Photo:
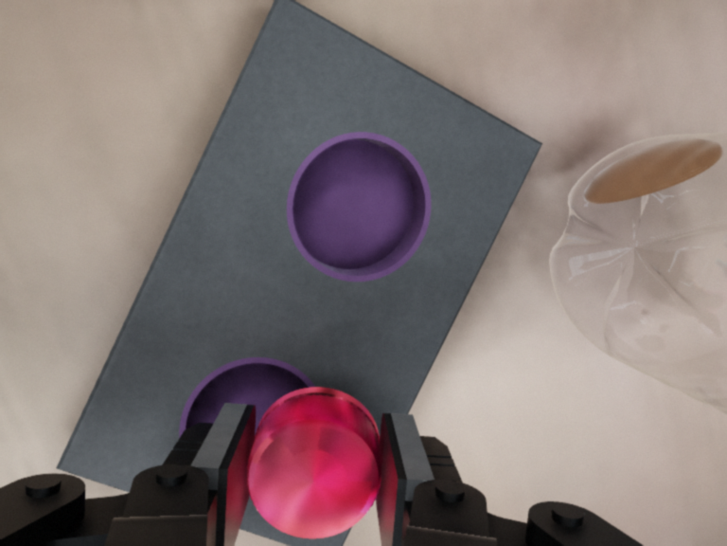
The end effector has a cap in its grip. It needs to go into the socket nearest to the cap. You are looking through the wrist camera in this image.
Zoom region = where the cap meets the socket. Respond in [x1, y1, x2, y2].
[170, 156, 560, 546]
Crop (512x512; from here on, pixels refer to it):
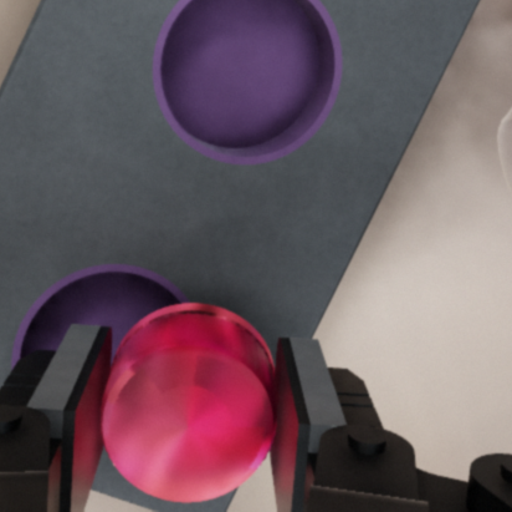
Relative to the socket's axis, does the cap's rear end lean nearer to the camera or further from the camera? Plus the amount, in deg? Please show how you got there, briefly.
Leading end at (193, 379)
10 mm back along its center line: (190, 407)
If it were straight, that would be at (202, 403)
The difference has a component of 0.7 px further from the camera
At about 5.35 px/mm, that's 0.7 / 5.35 = 0.1 mm
Its rear end leans asin(0.1 / 10) = 1° that way, so its leading end points nearer to the camera
=> 1° further
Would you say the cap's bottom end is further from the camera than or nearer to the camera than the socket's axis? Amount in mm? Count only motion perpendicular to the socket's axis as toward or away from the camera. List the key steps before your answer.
Leading end at (193, 379), socket at (110, 356)
Gap along the axis ≈ 8.7 mm
Pushed straight in, it lands at (185, 361)
Its miss has a component of 26.5 px further from the camera
Scale that way ≈ 4.91 px/mm
Offset = 26.5 / 4.91 = 5.4 mm
=> 5.4 mm further
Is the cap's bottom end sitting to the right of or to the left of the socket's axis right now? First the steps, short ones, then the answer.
Leading end at (193, 379), socket at (110, 356)
Gap along the axis ≈ 8.7 mm
Pushed straight in, it lands at (185, 361)
Its miss has a component of 72.0 px to the right
Scale that way ≈ 5.33 px/mm
Offset = 72.0 / 5.33 = 13.5 mm
=> Right
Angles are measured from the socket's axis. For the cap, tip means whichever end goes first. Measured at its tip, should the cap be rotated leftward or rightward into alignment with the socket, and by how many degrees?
Leftward, 12°
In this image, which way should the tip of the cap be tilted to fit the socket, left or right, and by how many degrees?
Left, 12 degrees
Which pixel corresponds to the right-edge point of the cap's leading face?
(273, 362)
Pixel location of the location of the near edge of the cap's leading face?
(172, 304)
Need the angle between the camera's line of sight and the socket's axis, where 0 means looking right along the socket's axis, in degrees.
23
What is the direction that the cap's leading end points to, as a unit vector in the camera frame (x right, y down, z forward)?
[-0.02, -0.23, 0.97]
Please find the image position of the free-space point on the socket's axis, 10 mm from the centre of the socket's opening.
(113, 378)
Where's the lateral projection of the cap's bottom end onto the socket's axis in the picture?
(113, 375)
